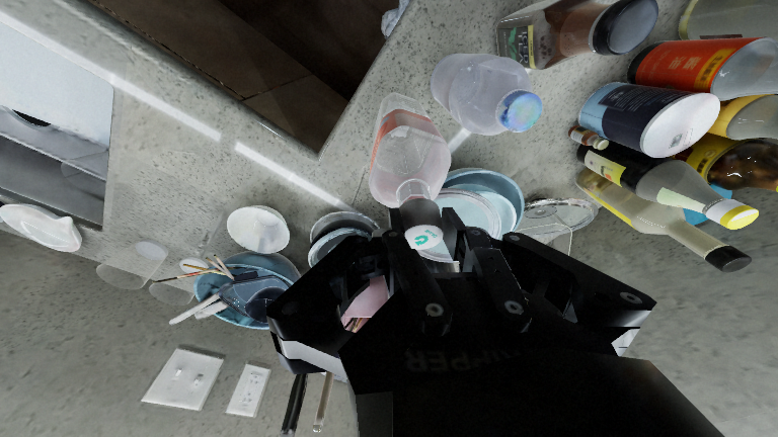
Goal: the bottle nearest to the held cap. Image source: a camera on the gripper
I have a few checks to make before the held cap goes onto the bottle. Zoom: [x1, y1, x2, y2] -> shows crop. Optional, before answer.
[350, 160, 470, 280]
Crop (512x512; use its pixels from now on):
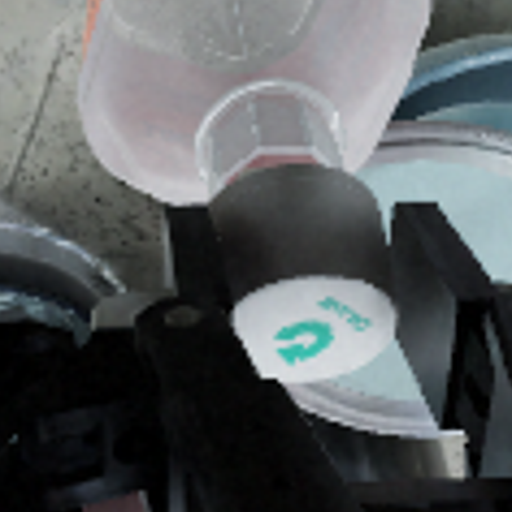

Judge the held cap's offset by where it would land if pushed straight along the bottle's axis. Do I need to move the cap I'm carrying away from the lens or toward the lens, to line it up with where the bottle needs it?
I need to move it away from the lens.

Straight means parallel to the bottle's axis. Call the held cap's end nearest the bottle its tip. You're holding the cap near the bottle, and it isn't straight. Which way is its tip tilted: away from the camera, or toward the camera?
toward

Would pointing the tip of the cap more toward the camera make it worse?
Yes

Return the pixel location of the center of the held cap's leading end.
(287, 228)

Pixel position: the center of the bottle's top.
(279, 204)

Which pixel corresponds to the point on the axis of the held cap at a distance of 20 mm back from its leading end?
(301, 318)

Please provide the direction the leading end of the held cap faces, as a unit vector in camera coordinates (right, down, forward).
[-0.04, -0.75, 0.66]

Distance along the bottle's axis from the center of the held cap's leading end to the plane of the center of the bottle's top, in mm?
20.1 mm

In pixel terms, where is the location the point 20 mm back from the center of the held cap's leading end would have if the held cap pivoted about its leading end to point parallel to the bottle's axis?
(302, 298)

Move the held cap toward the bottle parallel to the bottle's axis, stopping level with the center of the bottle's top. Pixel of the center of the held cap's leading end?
(275, 169)

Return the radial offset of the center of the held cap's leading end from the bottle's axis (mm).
8.2 mm
